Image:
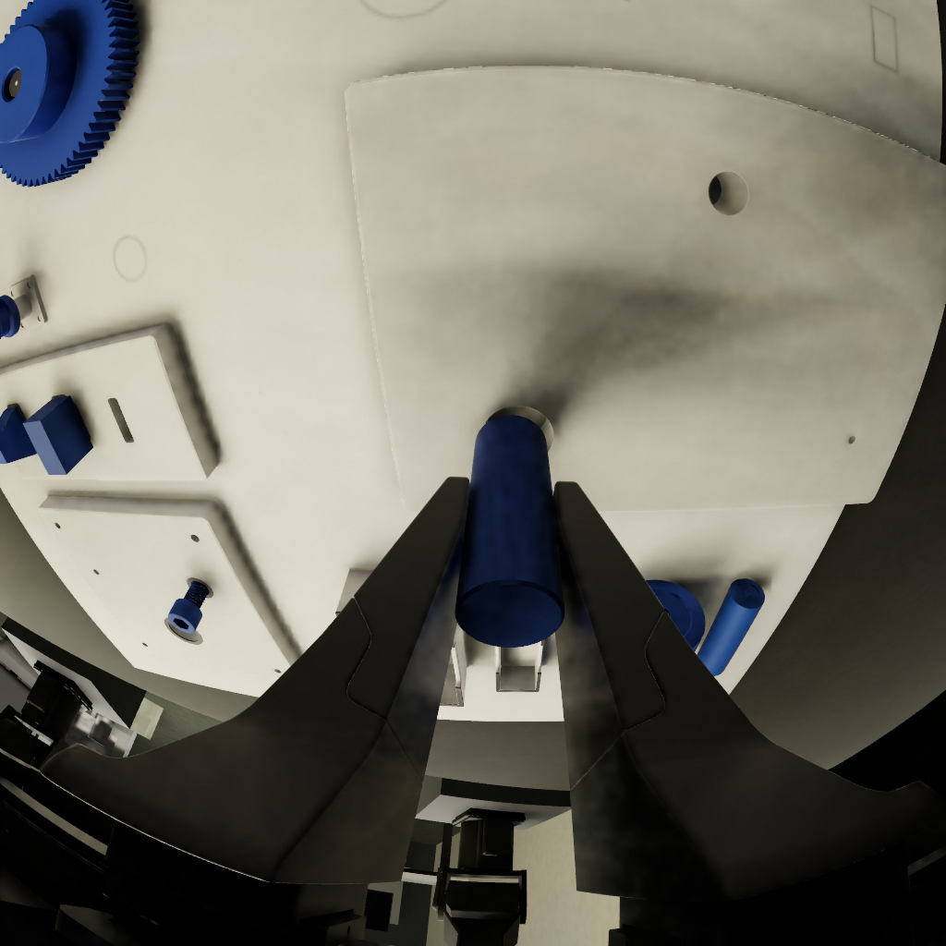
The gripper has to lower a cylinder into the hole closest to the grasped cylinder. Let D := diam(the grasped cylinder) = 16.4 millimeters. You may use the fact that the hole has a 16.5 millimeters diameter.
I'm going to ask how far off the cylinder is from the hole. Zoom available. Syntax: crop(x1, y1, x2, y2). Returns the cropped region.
crop(220, 320, 620, 720)
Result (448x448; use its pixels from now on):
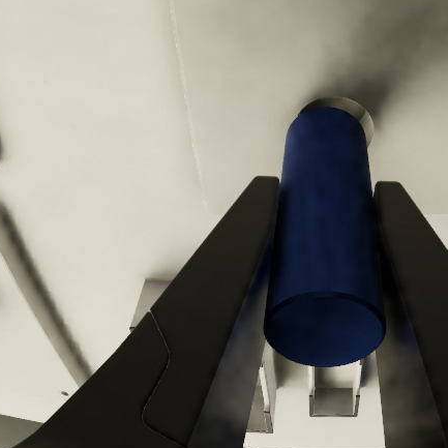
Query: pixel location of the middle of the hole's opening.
(333,131)
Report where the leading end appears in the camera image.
(325,141)
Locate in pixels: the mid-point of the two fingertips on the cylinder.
(318,200)
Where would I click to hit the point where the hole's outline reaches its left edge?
(293,132)
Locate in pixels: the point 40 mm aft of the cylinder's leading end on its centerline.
(325,285)
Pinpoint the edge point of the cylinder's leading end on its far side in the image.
(326,174)
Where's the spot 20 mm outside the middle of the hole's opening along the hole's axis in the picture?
(335,191)
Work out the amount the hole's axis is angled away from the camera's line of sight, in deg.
32°
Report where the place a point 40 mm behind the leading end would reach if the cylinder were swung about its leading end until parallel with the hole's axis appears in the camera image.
(325,291)
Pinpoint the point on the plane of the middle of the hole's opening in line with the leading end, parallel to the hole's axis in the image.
(325,130)
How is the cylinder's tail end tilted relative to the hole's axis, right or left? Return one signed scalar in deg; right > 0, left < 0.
0
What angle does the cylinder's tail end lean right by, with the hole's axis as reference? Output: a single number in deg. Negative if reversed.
0
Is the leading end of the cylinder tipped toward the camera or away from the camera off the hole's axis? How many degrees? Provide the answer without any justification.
Away, 2°
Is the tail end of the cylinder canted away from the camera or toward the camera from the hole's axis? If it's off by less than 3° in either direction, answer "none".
none
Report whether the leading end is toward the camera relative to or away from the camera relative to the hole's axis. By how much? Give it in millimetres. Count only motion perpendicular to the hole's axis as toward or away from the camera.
0 mm
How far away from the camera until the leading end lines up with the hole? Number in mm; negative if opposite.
0
